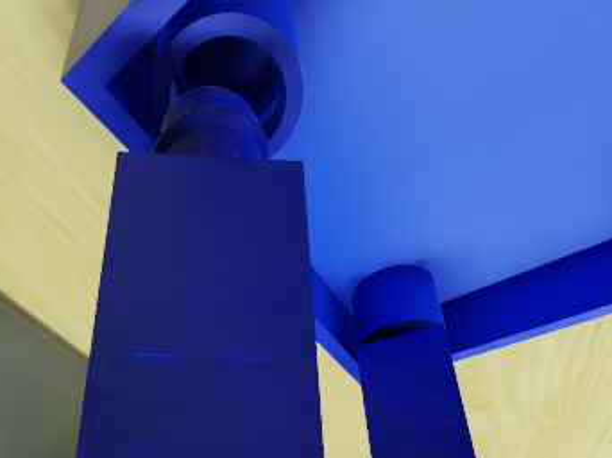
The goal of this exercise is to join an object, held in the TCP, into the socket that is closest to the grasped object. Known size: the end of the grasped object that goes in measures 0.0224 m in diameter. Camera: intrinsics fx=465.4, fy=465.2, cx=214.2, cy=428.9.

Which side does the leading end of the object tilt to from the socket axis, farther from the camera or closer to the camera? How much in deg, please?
3 deg closer

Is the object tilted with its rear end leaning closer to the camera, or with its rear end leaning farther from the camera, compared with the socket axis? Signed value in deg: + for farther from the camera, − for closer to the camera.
3

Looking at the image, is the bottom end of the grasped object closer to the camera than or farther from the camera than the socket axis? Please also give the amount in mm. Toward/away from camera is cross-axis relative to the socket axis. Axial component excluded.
1.4 mm farther

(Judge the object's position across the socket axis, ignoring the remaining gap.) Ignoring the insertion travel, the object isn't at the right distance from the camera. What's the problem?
It's too far from the camera.
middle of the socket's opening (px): (228, 104)
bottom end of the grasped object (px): (210, 135)
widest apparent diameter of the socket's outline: 124 px
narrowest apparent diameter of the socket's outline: 115 px
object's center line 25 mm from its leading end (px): (207, 228)
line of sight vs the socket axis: 30 deg
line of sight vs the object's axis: 36 deg
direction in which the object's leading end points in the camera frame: [0.02, -0.93, 0.37]
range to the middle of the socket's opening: 12.0 cm
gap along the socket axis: 8.3 mm
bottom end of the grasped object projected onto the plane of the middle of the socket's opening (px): (210, 110)
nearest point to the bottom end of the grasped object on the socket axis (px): (228, 129)
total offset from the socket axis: 3.9 mm
